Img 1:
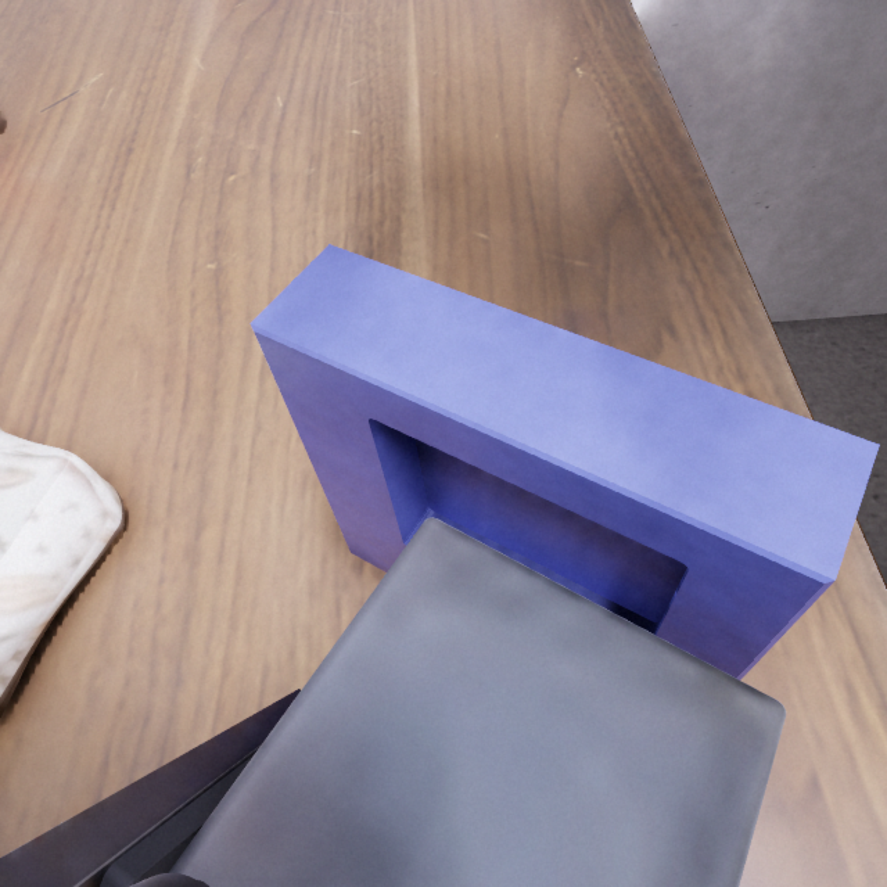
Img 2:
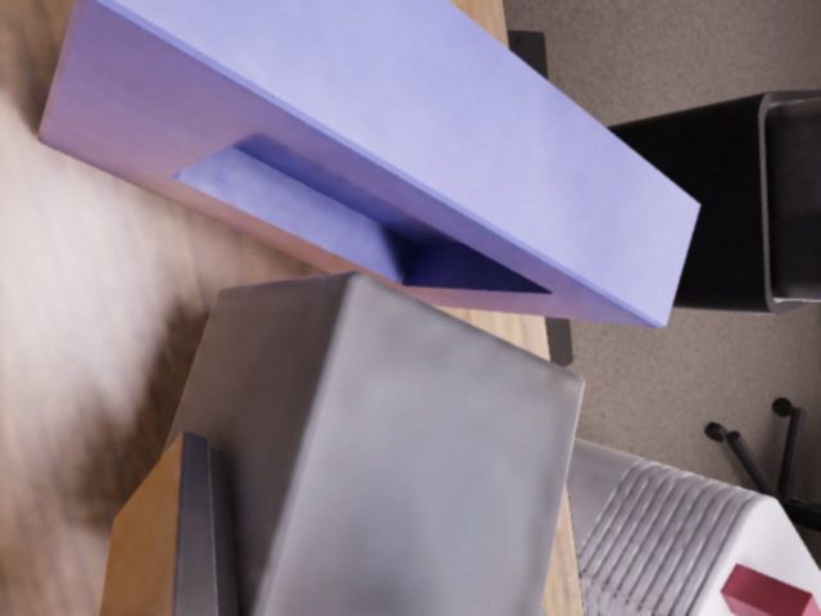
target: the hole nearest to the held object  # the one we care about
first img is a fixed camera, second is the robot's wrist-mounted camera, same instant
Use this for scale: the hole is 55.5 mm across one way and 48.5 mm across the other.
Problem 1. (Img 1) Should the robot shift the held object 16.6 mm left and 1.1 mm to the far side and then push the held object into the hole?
Not yet. Tilt the held object's tail end 7° to the far side, pivoting on its leading end. Twist it 4° counterclockwise, as seen from its tail end. Then make that move, and guide it straight in.
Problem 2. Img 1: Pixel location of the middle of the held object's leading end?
(565, 661)
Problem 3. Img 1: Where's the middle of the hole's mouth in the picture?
(513, 553)
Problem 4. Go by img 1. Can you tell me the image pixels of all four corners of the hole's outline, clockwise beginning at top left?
(366, 416), (690, 566), (638, 670), (404, 545)
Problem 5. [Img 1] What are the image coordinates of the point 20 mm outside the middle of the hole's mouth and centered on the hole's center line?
(457, 647)
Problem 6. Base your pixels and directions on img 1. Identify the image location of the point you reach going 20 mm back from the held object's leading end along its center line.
(510, 772)
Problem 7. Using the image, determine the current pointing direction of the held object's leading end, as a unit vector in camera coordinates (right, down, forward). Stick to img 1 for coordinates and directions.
[0.51, -0.66, 0.55]
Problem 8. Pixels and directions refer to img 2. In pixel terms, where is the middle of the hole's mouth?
(353, 232)
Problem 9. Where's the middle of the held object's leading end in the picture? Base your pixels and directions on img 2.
(399, 330)
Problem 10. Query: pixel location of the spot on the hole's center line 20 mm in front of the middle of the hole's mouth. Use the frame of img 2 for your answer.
(314, 338)
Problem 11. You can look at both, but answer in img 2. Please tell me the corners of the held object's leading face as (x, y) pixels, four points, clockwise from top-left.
(217, 285), (356, 266), (589, 377), (423, 365)
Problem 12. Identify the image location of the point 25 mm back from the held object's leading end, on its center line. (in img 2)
(364, 461)
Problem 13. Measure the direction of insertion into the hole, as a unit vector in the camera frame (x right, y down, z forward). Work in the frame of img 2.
[0.32, -0.94, 0.14]
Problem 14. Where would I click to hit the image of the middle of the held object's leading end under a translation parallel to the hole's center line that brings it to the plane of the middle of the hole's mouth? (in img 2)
(420, 268)
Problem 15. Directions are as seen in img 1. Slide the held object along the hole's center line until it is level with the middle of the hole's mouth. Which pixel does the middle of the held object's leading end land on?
(597, 599)
